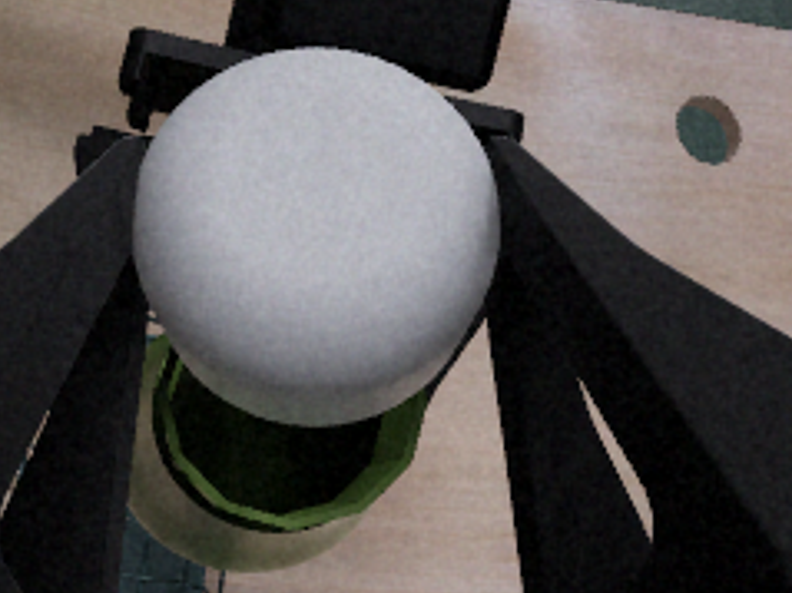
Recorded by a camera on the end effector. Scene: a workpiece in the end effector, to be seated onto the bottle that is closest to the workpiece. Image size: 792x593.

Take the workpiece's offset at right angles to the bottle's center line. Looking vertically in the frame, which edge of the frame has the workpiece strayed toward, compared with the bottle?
The top edge
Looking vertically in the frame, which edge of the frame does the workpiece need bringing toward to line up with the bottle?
The bottom edge
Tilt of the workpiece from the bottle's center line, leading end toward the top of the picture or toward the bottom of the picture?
Down
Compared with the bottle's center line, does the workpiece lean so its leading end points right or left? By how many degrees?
7 degrees right
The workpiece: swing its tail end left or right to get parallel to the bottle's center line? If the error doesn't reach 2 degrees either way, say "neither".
Right
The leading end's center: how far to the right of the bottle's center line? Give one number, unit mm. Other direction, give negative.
2
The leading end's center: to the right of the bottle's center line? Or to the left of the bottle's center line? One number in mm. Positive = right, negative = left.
2
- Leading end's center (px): (314, 269)
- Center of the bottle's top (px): (294, 397)
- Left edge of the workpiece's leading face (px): (153, 266)
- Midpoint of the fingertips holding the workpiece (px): (317, 177)
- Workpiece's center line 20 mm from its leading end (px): (317, 216)
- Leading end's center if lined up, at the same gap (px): (302, 391)
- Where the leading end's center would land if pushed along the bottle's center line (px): (306, 282)
